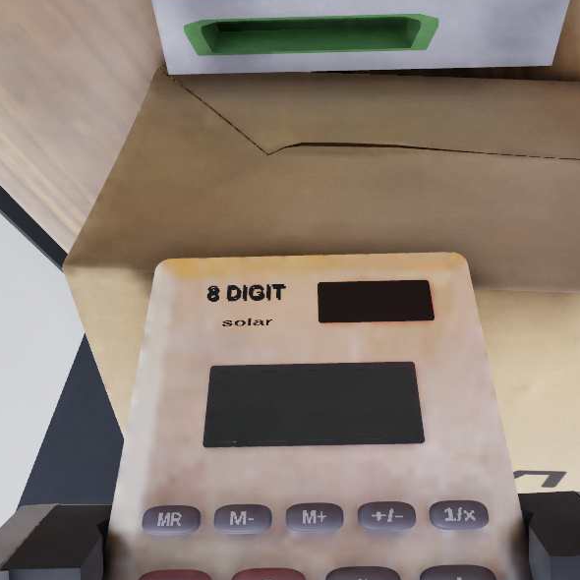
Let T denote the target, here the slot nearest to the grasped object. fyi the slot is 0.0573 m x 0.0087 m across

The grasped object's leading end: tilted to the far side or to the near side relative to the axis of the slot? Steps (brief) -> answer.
If it were straight, the grasped object would be seen about 47° from end-on
It's seen about 57° from end-on
Its back end leans 57 - 47 = 10° to the far side, so its leading end points to the near side
So: near side

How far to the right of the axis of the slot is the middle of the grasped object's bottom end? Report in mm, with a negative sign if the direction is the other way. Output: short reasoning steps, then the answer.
Leading end at (310, 259), slot at (310, 35)
Gap along the axis ≈ 70.9 mm
Pushed straight in, it lands at (316, 70)
Its miss has a component of 8.0 px right
Scale that way ≈ 3.72 px/mm
Offset = 8.0 / 3.72 = 2.2 mm
So: 2.2

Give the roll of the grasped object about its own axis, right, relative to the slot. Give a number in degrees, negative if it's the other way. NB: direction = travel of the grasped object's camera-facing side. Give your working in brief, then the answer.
Across its leading end, its midline runs from (162, 263) to (459, 256)
Matched to the slot, that would run from (163, 264) to (460, 255)
So it's rolled about 1° right
So: 1

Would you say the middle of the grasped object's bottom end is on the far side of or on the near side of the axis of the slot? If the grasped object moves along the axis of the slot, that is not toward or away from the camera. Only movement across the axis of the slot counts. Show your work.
Leading end at (310, 259), slot at (310, 35)
Gap along the axis ≈ 70.9 mm
Pushed straight in, it lands at (316, 70)
Its miss has a component of 34.6 px to the far side
Scale that way ≈ 3.46 px/mm
Offset = 34.6 / 3.46 = 10.0 mm
So: far side

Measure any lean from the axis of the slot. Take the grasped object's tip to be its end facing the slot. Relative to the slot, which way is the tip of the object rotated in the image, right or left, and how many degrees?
Left, 3 degrees
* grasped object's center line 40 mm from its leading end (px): (315, 505)
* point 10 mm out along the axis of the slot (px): (309, 52)
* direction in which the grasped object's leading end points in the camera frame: [-0.01, -0.79, 0.61]
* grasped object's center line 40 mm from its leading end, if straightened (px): (303, 489)
